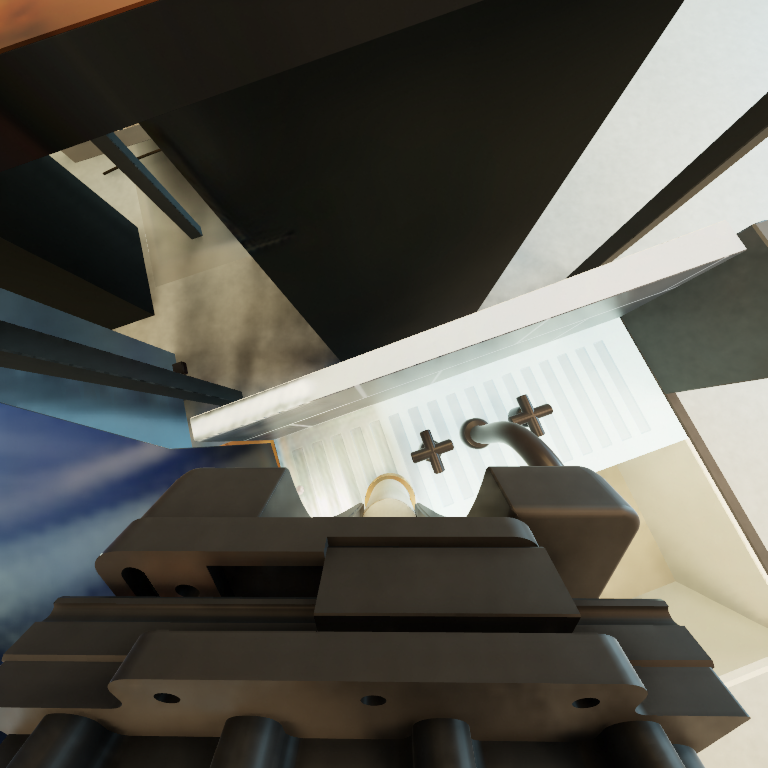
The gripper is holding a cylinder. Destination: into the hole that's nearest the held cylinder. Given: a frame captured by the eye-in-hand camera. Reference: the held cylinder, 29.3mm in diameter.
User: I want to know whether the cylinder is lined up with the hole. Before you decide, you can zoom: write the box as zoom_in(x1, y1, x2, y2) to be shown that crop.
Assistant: zoom_in(350, 440, 450, 540)
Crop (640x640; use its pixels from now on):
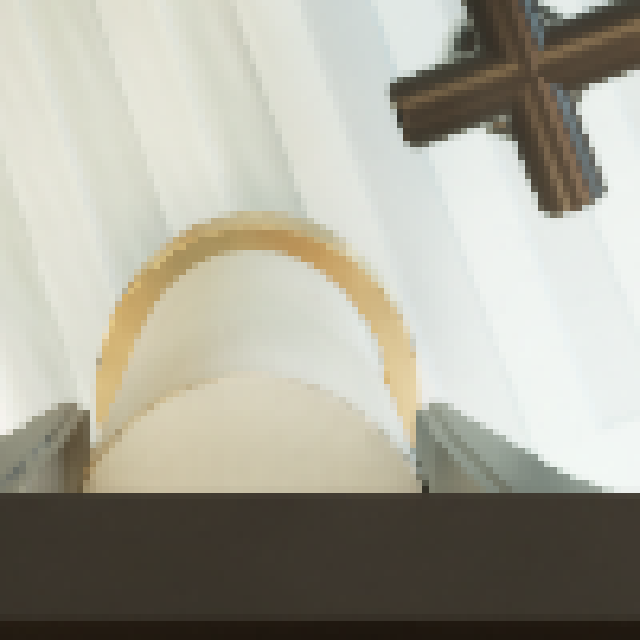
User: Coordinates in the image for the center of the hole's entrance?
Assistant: (257, 396)
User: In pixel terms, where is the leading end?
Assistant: (253, 374)
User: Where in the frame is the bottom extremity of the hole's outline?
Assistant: (258, 539)
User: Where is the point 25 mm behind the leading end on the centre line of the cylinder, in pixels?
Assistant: (253, 415)
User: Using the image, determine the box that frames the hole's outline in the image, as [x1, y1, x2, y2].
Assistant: [127, 259, 388, 536]
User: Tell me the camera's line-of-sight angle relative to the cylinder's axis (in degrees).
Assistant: 9 deg
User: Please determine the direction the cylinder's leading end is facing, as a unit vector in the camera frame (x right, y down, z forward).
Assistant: [0.02, 0.24, 0.97]
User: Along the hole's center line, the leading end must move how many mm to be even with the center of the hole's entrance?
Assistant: Hard to tell when looking along the axis: about 0 to 19 mm. A look from the side would settle it.
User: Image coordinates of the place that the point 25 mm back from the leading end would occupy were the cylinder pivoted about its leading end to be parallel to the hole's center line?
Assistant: (250, 426)
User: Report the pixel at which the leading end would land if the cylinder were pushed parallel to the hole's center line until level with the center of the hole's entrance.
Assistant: (253, 371)
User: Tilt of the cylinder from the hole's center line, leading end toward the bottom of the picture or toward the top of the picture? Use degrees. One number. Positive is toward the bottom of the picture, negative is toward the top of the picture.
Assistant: 3
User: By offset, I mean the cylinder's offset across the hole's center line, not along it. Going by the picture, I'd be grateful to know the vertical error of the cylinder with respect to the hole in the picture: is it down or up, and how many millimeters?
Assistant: Up, 2.9 mm
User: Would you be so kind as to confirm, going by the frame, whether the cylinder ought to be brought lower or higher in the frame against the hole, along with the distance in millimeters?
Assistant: Lower, 2.9 mm
